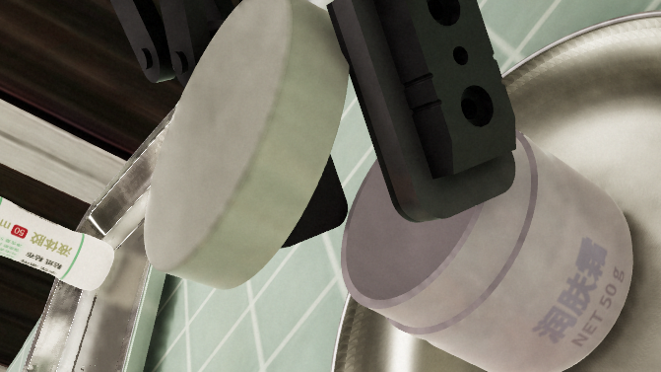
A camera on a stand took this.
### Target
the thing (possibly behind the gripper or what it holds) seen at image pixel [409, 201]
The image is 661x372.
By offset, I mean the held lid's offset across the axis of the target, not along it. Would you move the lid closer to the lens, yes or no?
No

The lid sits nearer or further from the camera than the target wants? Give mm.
Nearer, 1.6 mm.

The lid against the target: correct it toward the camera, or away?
away

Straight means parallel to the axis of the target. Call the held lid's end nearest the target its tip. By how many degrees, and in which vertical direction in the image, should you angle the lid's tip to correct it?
6° down

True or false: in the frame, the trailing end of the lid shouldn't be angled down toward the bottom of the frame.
True

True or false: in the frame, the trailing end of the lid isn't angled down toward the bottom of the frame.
False

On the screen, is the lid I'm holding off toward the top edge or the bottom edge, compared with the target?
bottom

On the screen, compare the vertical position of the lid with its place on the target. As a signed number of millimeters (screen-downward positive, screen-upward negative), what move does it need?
-4.1 mm

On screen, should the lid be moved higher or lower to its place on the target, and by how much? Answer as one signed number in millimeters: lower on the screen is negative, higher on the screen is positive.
+4.1 mm
